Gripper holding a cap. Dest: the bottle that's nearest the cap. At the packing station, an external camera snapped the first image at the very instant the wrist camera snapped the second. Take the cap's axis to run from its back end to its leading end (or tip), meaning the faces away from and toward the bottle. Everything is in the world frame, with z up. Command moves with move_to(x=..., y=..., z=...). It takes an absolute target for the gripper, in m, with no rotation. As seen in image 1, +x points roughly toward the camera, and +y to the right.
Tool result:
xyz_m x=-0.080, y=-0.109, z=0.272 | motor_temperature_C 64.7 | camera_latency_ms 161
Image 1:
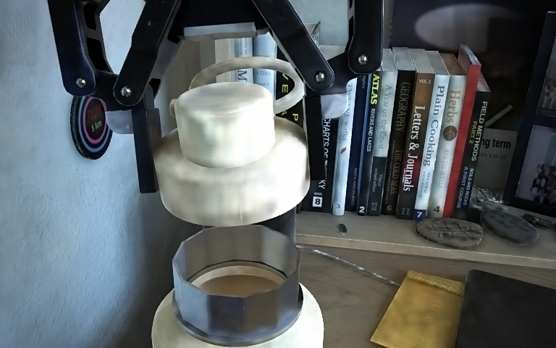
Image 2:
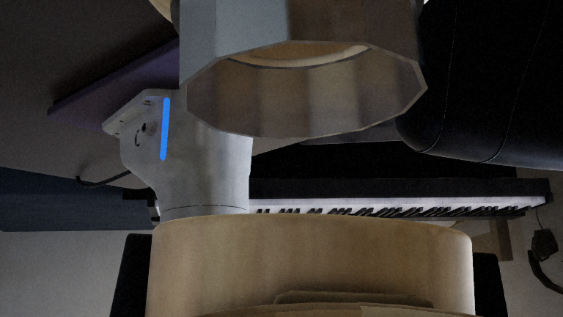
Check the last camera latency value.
161 ms
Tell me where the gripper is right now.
x=-0.080, y=-0.109, z=0.272
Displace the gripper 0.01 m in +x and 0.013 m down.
move_to(x=-0.070, y=-0.109, z=0.259)
